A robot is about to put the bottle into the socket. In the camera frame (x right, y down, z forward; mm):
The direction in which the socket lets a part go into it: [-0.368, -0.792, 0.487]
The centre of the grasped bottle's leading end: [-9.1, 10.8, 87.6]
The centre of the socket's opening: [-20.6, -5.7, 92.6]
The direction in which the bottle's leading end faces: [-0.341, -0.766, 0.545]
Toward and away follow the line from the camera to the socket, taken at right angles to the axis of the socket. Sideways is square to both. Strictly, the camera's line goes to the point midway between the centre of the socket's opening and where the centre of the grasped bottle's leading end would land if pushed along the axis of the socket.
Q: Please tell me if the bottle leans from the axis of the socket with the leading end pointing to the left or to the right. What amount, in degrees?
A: Right, 1°
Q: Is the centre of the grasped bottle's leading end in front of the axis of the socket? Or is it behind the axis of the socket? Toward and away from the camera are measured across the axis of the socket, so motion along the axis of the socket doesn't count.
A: Behind
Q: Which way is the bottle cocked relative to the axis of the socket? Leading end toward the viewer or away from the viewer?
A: Away
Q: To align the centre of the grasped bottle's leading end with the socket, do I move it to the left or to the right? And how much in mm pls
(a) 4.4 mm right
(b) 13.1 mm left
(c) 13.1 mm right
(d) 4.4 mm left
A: d
